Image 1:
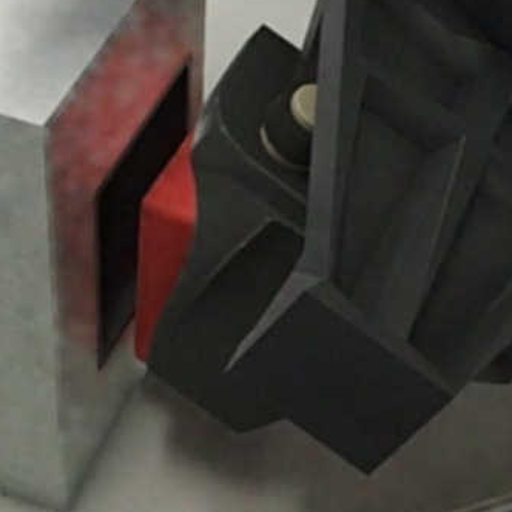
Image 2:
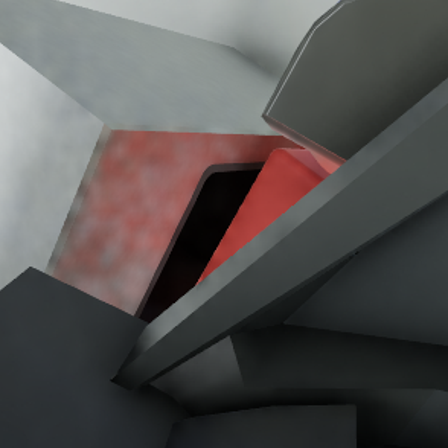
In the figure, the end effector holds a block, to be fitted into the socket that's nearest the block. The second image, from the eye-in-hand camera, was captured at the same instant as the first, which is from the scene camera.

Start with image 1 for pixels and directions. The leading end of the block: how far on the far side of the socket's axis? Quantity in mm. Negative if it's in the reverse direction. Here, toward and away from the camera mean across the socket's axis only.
10.7
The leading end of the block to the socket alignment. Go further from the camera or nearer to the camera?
nearer
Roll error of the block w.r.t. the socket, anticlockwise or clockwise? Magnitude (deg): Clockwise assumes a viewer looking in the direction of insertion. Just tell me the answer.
clockwise, 2°
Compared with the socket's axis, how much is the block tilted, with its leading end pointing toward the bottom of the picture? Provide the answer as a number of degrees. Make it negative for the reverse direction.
-2
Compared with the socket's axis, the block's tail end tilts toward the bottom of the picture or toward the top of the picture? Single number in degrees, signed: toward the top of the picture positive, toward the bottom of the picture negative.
-2
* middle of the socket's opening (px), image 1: x=145, y=211
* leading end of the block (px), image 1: x=177, y=220
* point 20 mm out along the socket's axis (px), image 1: x=255, y=244
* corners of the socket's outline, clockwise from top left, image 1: x=188, y=61, x=184, y=224, x=101, y=361, x=98, y=196
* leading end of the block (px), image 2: x=273, y=217
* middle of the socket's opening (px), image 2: x=228, y=243
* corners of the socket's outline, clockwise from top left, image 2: x=209, y=172, x=310, y=166, x=241, y=291, x=130, y=335
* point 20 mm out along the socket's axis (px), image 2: x=301, y=300
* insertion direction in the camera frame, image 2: [-0.78, -0.58, 0.24]
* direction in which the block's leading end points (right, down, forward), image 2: [-0.78, -0.59, 0.21]
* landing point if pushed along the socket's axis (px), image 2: x=263, y=209
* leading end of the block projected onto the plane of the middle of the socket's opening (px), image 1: x=162, y=215
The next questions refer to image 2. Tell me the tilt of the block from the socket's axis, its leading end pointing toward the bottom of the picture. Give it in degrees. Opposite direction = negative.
-1
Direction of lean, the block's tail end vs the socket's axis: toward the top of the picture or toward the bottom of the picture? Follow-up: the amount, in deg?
down, 1°
